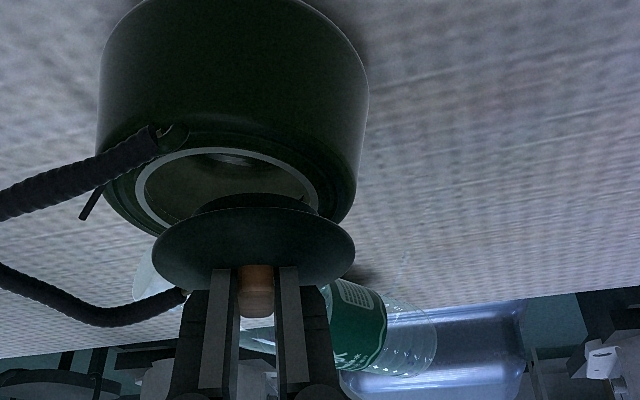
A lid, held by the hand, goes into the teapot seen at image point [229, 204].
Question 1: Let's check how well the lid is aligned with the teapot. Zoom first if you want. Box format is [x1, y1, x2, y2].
[60, 10, 450, 400]
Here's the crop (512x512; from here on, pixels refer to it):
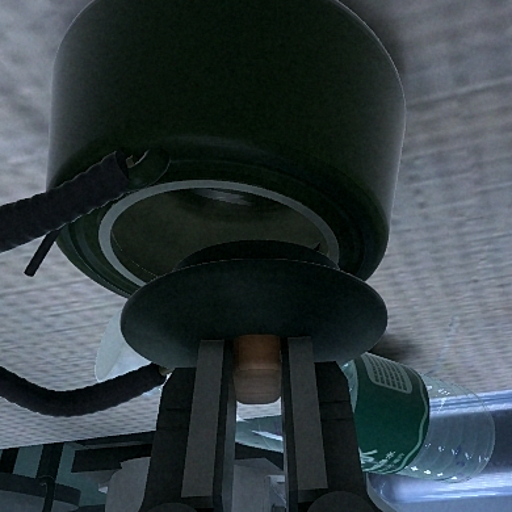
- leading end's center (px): (257, 284)
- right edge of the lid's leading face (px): (341, 286)
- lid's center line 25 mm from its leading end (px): (258, 383)
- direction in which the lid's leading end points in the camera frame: [-0.07, -0.85, 0.52]
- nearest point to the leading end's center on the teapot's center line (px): (219, 284)
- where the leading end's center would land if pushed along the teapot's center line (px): (259, 255)
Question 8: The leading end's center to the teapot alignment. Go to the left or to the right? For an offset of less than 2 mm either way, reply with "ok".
left
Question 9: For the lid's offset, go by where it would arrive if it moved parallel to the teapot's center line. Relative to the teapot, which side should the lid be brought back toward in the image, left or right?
Left
